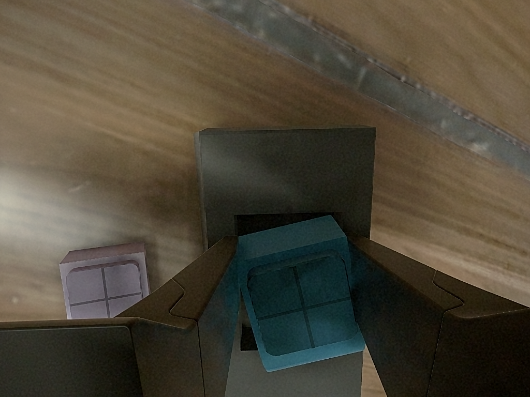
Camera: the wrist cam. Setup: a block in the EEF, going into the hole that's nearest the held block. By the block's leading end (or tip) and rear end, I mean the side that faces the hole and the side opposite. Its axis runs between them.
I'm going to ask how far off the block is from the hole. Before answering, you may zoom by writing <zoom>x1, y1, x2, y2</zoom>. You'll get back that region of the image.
<zoom>180, 167, 410, 397</zoom>
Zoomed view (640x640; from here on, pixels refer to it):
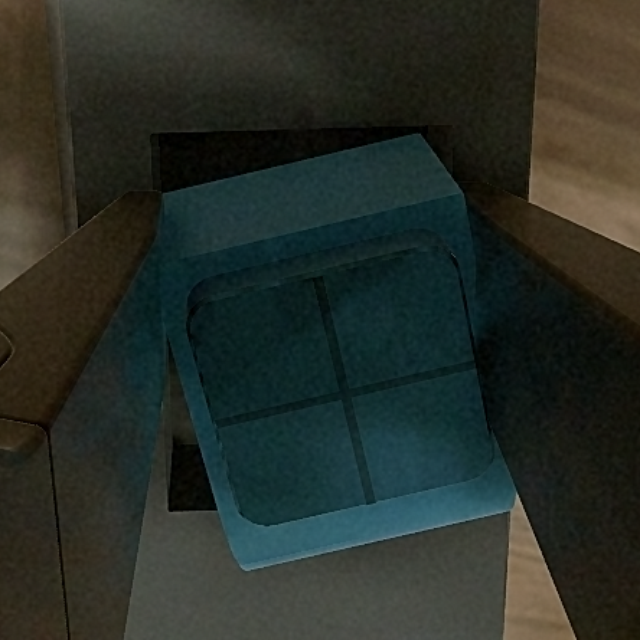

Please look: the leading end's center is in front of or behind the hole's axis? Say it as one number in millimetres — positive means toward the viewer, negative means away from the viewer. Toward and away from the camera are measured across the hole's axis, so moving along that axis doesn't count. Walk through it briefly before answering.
Leading end at (329, 340), hole at (303, 328)
Gap along the axis ≈ 1.0 mm
Pushed straight in, it lands at (328, 336)
Its miss has a component of 12.6 px away from the viewer
Scale that way ≈ 7.3 px/mm
Offset = 12.6 / 7.3 = 1.7 mm
Answer: -1.7

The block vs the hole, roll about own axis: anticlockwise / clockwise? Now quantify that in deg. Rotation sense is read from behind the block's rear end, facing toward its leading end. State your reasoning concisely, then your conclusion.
Across its leading end, its midline runs from (204, 369) to (455, 311)
Matched to the hole, that would run from (200, 345) to (457, 335)
So it's rolled about 12° anticlockwise
Answer: anticlockwise, 12 deg

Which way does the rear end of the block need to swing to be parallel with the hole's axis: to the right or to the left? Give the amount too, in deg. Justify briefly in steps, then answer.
Leading end at (329, 340)
20 mm back along its center line: (355, 440)
If it were straight, that would be at (351, 438)
The difference has a component of 3.4 px to the right
At about 9.74 px/mm, that's 3.4 / 9.74 = 0.3 mm
Its rear end leans asin(0.3 / 20) = 1° that way, so its leading end points to the left
Answer: left, 1 deg

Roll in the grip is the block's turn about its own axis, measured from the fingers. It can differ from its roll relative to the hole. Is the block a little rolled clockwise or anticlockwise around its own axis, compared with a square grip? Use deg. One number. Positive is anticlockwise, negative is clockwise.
12

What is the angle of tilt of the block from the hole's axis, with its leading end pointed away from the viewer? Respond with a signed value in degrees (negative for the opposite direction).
-1

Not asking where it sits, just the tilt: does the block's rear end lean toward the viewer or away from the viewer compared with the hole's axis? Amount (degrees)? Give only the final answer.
away, 1 deg
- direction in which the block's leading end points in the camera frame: [-0.04, -0.26, 0.96]
